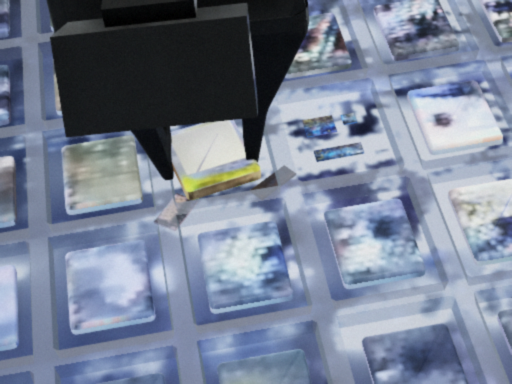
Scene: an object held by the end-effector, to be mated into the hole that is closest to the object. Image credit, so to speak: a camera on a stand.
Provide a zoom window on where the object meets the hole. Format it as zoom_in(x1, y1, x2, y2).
zoom_in(140, 90, 360, 310)
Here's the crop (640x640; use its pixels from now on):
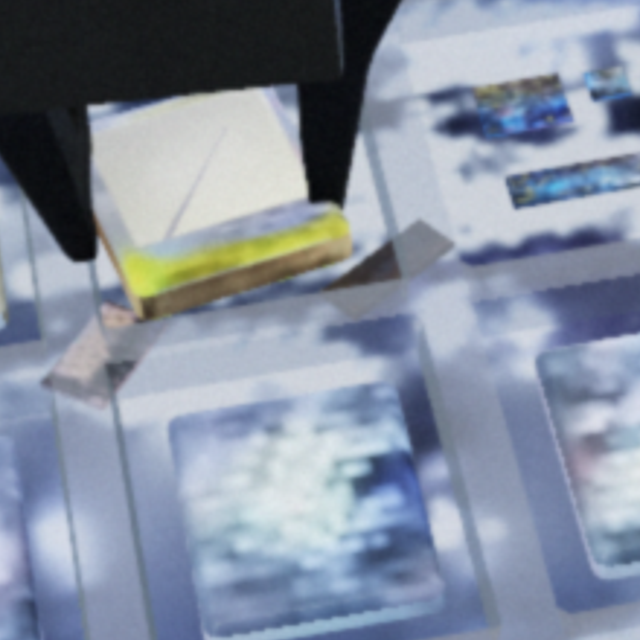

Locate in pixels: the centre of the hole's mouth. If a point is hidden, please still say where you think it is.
[226, 167]

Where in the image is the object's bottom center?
[206, 210]

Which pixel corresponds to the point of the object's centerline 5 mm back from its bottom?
[201, 178]

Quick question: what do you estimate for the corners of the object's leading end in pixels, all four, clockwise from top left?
[62, 161], [267, 100], [358, 261], [141, 328]

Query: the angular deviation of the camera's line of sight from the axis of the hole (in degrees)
46°

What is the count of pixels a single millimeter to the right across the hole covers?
8.3

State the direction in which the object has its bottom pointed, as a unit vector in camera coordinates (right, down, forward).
[0.09, 0.73, 0.68]

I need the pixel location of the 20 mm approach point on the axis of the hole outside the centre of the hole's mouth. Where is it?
[210, 42]

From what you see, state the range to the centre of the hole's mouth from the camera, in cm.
38.8 cm

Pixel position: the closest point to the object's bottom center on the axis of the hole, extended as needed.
[225, 158]

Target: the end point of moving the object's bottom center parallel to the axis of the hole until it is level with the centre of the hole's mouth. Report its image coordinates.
[207, 219]

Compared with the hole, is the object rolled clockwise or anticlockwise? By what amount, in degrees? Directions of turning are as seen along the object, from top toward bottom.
Anticlockwise, 11°

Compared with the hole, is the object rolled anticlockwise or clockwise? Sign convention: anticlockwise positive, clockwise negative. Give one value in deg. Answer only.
+11

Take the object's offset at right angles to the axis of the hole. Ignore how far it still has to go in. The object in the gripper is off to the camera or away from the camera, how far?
To the camera, 8.4 mm.

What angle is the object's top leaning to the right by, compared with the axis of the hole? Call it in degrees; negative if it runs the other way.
-1

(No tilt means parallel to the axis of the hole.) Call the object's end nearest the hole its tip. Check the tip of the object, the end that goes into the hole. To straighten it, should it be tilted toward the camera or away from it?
Away from it

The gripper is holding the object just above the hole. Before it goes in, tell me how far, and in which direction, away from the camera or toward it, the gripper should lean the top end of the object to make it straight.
3 degrees, toward the camera

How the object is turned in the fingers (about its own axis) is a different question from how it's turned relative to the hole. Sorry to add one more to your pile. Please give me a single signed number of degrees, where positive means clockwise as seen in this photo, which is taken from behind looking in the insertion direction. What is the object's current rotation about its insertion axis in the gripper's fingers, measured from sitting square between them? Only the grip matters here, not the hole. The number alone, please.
-17

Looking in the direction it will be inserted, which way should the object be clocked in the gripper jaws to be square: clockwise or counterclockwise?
Clockwise

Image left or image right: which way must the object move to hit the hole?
Image right

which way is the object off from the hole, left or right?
left

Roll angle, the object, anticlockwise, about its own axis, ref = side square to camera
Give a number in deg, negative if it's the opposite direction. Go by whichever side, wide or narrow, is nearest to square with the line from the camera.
+12

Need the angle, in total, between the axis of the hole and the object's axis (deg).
4°
